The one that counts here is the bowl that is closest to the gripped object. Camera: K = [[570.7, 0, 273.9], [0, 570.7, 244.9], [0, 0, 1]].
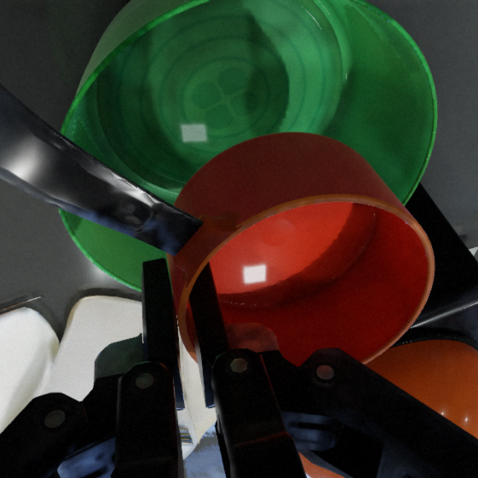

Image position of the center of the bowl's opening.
[258, 180]
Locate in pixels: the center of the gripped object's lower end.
[270, 225]
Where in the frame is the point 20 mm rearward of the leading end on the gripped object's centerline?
[288, 266]
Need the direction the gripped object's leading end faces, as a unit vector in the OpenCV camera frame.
[-0.26, -0.63, 0.73]
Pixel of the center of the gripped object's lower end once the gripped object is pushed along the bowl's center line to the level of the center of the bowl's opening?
[265, 211]
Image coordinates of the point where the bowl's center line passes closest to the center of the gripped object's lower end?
[263, 193]
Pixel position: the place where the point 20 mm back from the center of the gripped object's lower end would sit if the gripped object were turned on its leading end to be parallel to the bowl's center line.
[289, 271]
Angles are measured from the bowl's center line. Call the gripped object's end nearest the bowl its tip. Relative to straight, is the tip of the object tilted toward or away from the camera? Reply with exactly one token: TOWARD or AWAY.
AWAY
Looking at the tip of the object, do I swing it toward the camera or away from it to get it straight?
Toward
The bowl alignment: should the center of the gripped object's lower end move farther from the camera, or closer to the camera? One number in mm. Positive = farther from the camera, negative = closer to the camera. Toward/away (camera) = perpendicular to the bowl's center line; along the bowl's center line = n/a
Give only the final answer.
-14.4
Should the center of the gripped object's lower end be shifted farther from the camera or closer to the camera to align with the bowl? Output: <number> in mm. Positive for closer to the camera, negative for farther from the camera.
14.4
